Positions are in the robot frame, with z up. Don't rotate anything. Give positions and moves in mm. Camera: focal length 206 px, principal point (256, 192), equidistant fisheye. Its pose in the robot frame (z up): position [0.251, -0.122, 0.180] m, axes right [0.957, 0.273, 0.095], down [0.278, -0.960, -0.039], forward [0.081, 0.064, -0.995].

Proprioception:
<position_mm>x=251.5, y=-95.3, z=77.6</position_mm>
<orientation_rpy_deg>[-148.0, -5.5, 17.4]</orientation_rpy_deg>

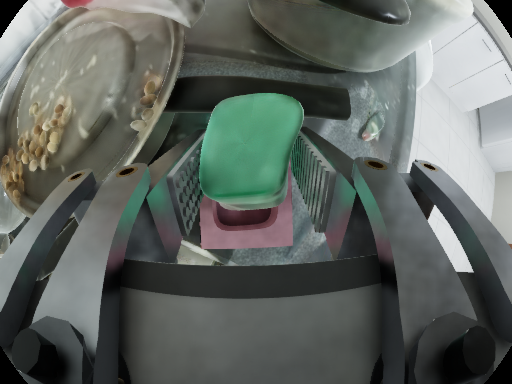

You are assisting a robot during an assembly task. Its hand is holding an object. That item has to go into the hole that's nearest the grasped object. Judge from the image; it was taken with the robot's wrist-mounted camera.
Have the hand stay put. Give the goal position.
x=251.5, y=-95.3, z=77.6
